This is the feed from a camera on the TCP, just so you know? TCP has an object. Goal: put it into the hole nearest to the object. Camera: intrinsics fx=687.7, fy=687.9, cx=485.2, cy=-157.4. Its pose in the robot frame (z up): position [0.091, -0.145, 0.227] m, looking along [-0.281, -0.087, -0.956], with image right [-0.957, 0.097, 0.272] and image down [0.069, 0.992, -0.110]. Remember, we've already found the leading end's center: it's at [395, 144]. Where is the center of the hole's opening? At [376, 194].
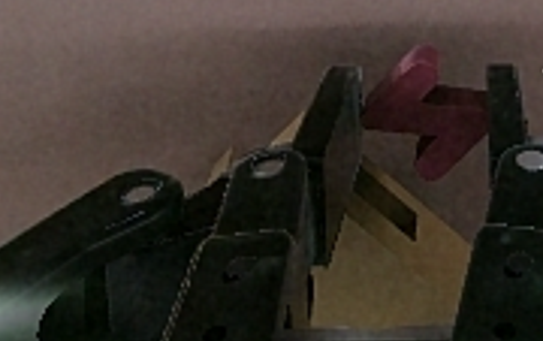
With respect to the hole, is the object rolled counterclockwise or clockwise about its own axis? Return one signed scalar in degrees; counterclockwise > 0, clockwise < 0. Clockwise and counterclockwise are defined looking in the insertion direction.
1
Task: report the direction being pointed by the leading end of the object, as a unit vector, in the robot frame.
[0.66, 0.64, -0.40]
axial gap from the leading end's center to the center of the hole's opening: 0.0110 m
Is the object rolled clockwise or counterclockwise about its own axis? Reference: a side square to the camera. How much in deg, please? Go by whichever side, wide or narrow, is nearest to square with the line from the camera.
counterclockwise, 21 deg
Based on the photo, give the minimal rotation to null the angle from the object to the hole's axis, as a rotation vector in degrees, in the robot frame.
[1, -2, -1]
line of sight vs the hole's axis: 60 deg
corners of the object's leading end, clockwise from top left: [361, 104], [432, 161], [430, 185], [355, 125]
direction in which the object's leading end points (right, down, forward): [-0.68, 0.72, 0.14]
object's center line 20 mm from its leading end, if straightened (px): [455, 85]
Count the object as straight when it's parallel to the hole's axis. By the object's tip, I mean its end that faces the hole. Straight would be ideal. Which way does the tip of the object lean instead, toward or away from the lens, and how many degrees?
Away from the lens, 3°
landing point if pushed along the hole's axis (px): [363, 176]
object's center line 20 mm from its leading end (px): [453, 86]
